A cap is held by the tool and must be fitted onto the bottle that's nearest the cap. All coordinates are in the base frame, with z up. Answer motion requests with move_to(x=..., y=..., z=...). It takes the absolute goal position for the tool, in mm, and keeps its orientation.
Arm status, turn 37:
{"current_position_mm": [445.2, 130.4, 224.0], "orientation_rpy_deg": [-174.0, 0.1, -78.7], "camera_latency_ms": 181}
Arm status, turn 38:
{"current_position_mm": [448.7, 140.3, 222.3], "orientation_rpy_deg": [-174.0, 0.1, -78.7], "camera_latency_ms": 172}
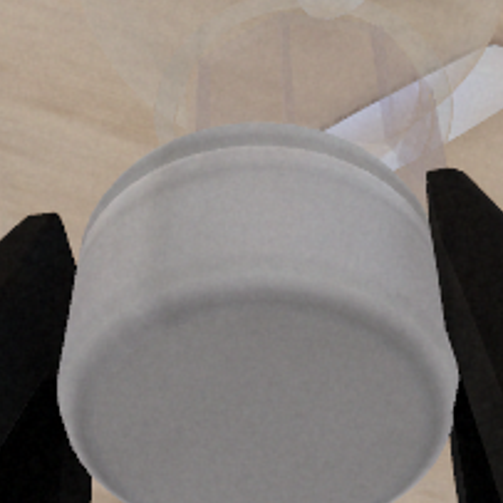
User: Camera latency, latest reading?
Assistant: 172 ms
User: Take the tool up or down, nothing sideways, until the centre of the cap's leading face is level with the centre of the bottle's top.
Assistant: move_to(x=448.7, y=140.3, z=214.7)
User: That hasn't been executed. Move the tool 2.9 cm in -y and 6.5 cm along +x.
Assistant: move_to(x=513.7, y=111.3, z=222.3)
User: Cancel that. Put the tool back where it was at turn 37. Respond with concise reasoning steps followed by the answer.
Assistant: Now at [448.7, 140.3, 222.3]
Move by [-3.5, -9.9, 1.7]
x: 448.7 - 3.5 = 445.2
y: 140.3 - 9.9 = 130.4
z: 222.3 + 1.7 = 224.0
So: move_to(x=445.2, y=130.4, z=224.0)
